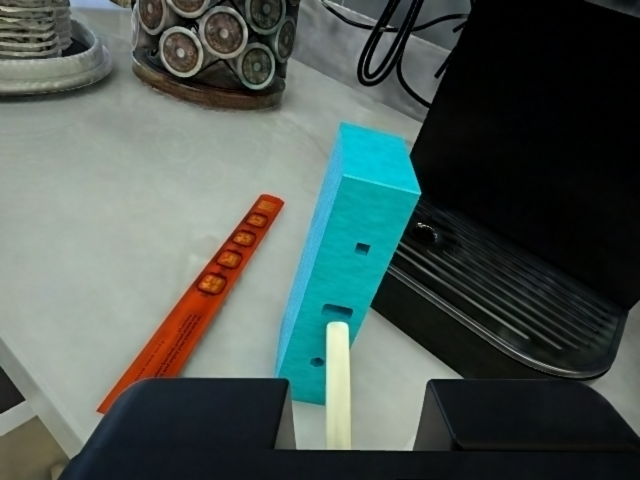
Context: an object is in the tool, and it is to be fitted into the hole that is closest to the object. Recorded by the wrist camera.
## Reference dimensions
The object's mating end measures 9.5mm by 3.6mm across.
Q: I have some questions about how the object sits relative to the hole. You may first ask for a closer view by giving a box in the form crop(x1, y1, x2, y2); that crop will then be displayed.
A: crop(280, 280, 420, 420)
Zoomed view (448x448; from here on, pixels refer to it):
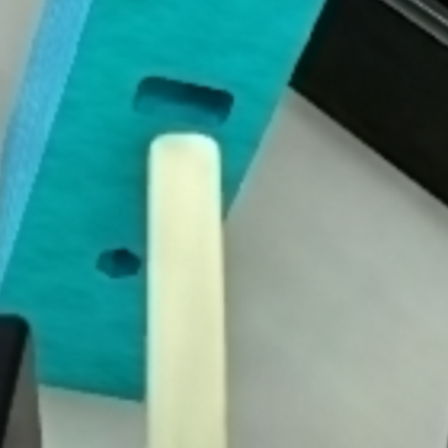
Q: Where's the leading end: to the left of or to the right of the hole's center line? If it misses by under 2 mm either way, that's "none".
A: none
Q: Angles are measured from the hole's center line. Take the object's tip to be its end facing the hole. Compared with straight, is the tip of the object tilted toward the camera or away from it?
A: The tip is tilted 18° toward the camera.
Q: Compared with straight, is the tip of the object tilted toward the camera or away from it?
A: The tip is tilted 18° toward the camera.
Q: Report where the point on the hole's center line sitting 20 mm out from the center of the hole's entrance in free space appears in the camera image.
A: (184, 218)
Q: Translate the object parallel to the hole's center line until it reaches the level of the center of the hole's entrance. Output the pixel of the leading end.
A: (183, 100)
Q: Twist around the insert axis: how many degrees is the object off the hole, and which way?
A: 14°, counterclockwise
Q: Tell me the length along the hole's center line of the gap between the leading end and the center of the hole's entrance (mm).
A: 7 mm
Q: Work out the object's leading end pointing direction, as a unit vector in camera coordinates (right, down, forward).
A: [0.01, -0.80, 0.59]
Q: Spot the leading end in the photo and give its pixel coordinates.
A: (183, 136)
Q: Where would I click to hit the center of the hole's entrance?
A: (182, 102)
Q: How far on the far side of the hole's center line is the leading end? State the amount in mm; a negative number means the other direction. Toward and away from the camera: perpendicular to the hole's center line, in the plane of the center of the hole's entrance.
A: 0
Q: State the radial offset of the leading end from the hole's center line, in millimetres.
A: 0 mm
